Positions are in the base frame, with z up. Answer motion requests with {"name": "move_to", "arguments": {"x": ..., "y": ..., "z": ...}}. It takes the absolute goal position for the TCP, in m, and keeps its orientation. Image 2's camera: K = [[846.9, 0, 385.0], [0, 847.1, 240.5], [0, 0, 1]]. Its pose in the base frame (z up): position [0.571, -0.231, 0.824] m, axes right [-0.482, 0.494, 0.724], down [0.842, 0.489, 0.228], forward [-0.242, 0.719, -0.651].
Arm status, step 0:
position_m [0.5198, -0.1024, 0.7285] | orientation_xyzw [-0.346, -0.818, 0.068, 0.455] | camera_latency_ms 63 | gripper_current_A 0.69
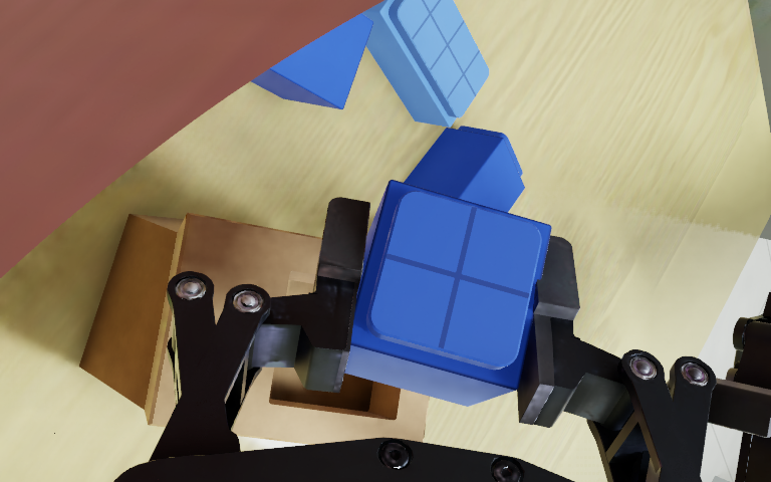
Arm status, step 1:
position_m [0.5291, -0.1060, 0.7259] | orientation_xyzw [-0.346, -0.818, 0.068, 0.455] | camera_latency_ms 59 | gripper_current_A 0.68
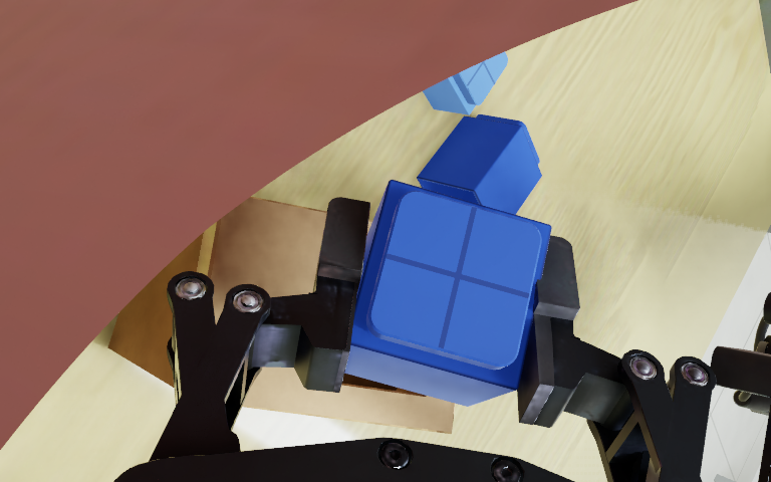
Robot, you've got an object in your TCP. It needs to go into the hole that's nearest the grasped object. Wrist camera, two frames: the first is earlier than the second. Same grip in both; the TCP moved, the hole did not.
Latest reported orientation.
[-0.346, -0.818, 0.068, 0.455]
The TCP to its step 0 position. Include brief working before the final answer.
Now at [0.5291, -0.1060, 0.7259]
Move by [-0.0093, 0.0036, 0.0026]
x: 0.5291 - 0.0093 = 0.5198
y: -0.1060 + 0.0036 = -0.1024
z: 0.7259 + 0.0026 = 0.7285
=> {"name": "move_to", "arguments": {"x": 0.5198, "y": -0.1024, "z": 0.7285}}
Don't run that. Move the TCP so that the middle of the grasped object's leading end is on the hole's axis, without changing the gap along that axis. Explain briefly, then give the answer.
Now at [0.5291, -0.1060, 0.7259]
Move by [0.0005, 0.0003, 0.0002]
x: 0.5291 + 0.0005 = 0.5296
y: -0.1060 + 0.0003 = -0.1057
z: 0.7259 + 0.0002 = 0.7261
=> {"name": "move_to", "arguments": {"x": 0.5296, "y": -0.1057, "z": 0.7261}}
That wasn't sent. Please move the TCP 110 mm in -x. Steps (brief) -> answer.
Now at [0.5291, -0.1060, 0.7259]
Move by [-0.1100, 0.0000, 0.0000]
x: 0.5291 - 0.1100 = 0.4191
y: -0.1060 + 0.0000 = -0.1060
z: 0.7259 + 0.0000 = 0.7259
=> {"name": "move_to", "arguments": {"x": 0.4191, "y": -0.1060, "z": 0.7259}}
